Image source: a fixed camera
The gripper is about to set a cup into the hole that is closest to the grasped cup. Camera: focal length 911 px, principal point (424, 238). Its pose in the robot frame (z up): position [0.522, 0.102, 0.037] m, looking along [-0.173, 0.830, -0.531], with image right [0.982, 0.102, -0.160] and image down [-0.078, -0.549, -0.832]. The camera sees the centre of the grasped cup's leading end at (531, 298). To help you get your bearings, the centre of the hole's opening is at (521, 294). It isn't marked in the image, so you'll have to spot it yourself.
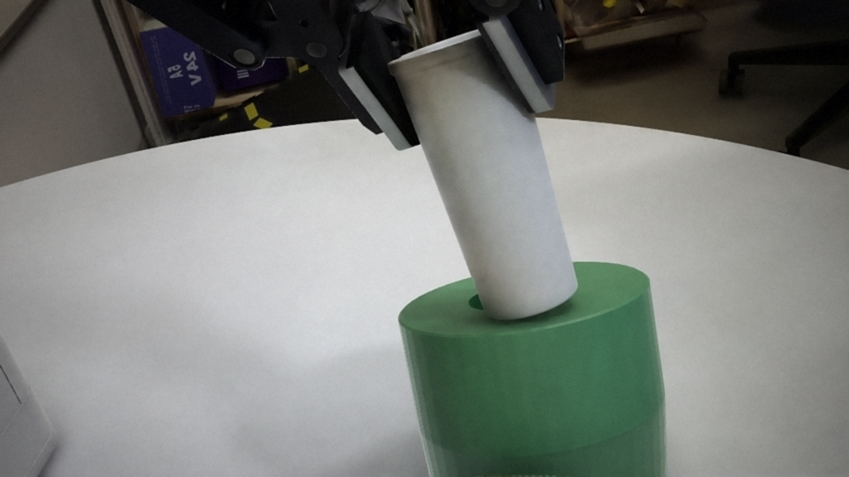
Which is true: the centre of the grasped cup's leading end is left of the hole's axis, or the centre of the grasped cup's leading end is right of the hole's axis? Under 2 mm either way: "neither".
right
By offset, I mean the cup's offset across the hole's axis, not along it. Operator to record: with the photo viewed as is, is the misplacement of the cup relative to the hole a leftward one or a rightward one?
Rightward
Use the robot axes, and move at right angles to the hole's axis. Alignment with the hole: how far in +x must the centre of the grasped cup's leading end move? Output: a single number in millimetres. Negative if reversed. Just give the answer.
-4.5
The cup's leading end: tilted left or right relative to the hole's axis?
right
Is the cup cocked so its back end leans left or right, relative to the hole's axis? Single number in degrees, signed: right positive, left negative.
-8
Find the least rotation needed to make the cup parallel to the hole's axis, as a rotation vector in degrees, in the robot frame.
[-6, 7, -3]
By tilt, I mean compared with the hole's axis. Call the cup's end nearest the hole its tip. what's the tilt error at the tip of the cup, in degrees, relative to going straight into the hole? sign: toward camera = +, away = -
-5°
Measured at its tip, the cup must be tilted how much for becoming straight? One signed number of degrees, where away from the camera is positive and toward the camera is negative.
-5°
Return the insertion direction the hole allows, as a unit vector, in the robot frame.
[0.07, -0.37, -0.93]
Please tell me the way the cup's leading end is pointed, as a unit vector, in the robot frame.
[0.20, -0.27, -0.94]
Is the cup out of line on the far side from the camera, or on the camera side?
On the camera side, 19.7 mm.
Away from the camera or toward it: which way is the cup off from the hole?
toward
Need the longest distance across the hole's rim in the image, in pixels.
108 px
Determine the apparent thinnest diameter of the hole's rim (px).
27 px
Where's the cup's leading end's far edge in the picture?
(527, 283)
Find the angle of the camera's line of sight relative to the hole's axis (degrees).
76°
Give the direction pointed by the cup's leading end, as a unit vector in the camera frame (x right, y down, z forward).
[0.32, 0.92, 0.25]
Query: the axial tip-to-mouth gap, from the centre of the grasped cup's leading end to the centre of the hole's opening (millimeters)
3.2 mm
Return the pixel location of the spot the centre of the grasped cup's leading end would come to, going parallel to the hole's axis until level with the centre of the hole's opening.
(533, 309)
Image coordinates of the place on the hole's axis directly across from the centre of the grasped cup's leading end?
(519, 284)
